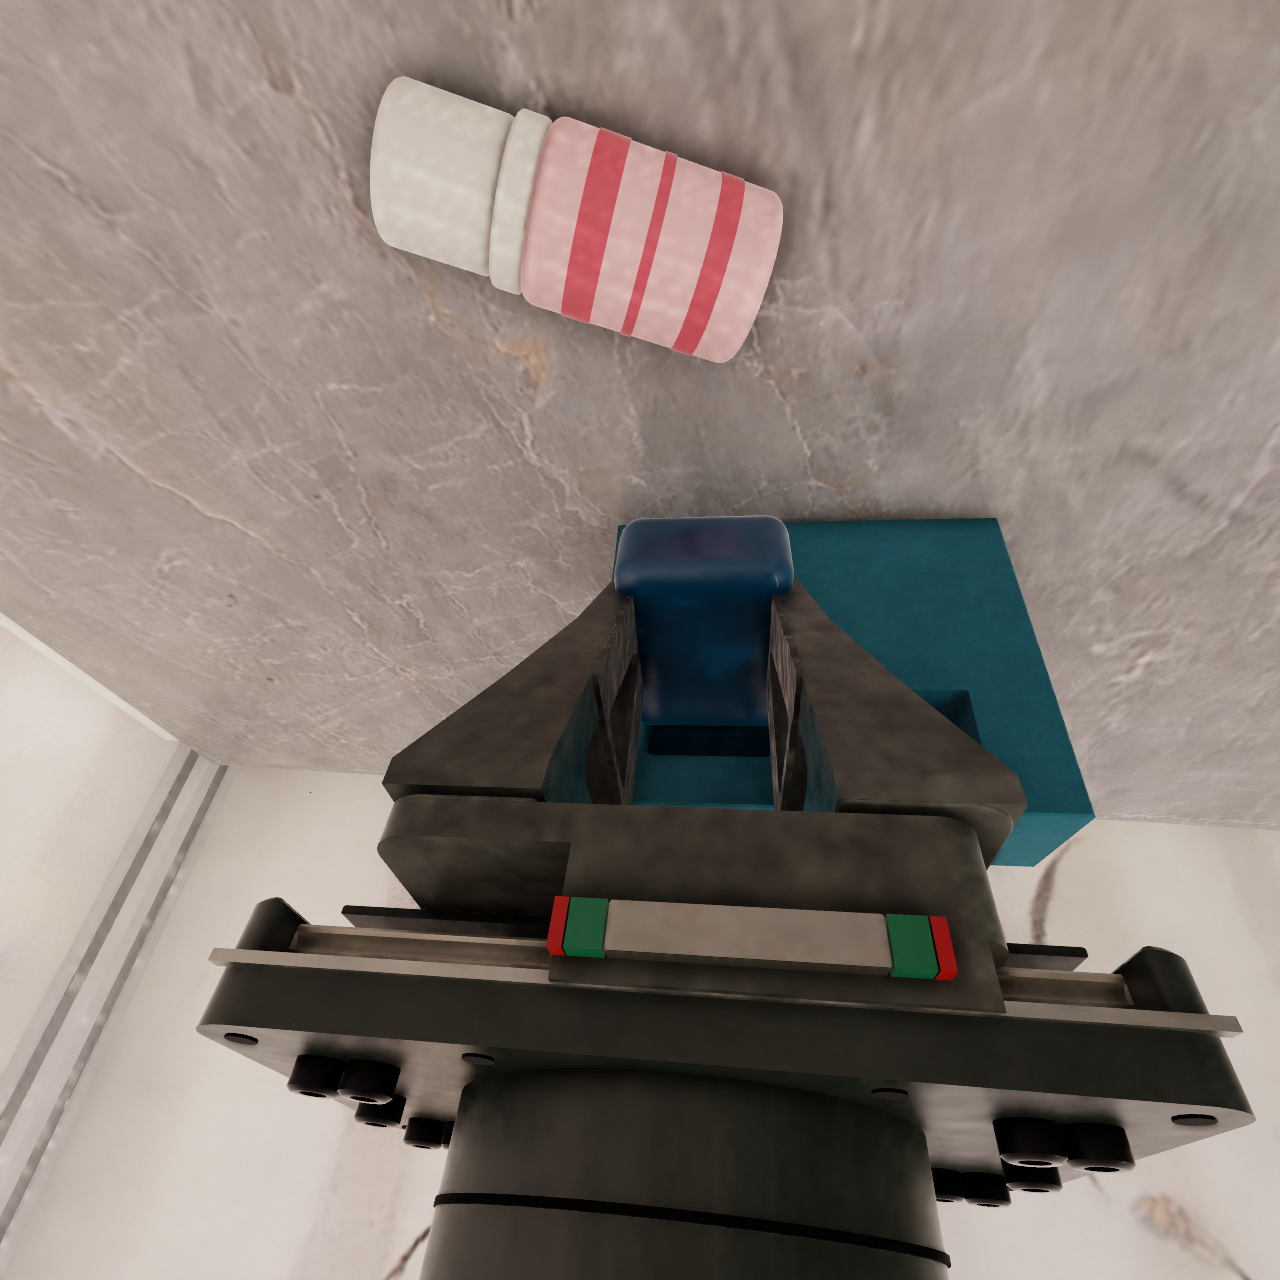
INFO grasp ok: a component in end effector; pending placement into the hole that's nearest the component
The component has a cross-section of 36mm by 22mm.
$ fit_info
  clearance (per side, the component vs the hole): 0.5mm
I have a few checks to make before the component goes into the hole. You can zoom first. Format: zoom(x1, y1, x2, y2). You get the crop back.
zoom(470, 410, 870, 810)
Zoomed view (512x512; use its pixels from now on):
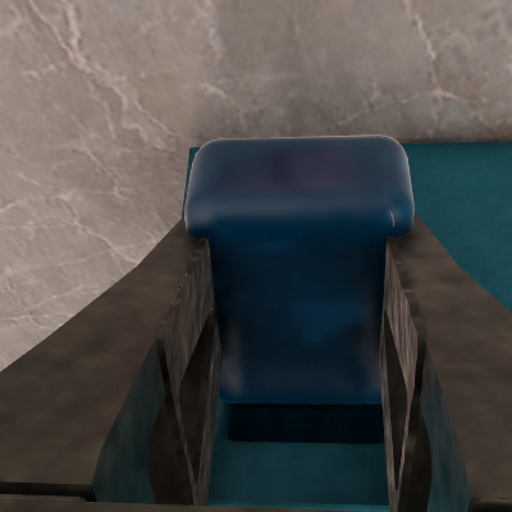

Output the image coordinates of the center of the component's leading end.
[302, 370]

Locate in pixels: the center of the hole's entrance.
[305, 390]

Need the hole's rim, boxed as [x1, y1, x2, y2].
[209, 341, 401, 444]

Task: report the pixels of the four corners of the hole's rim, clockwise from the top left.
[217, 341], [395, 342], [401, 444], [209, 440]

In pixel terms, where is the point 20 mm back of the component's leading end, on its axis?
[300, 298]

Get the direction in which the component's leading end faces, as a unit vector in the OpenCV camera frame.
[0.08, 0.72, 0.69]

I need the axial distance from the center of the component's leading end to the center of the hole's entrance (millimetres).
5.0

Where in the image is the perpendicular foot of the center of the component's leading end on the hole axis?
[304, 378]

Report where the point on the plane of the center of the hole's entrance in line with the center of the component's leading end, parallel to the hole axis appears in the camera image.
[302, 383]

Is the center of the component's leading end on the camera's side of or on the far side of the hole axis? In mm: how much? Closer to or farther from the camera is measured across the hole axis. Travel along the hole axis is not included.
1.6 mm to the far side

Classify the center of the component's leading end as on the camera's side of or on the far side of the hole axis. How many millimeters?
1.6 mm to the far side

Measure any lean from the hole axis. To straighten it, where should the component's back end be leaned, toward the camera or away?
It should be leaned toward the camera.

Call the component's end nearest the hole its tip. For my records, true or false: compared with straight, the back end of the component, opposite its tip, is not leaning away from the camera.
False
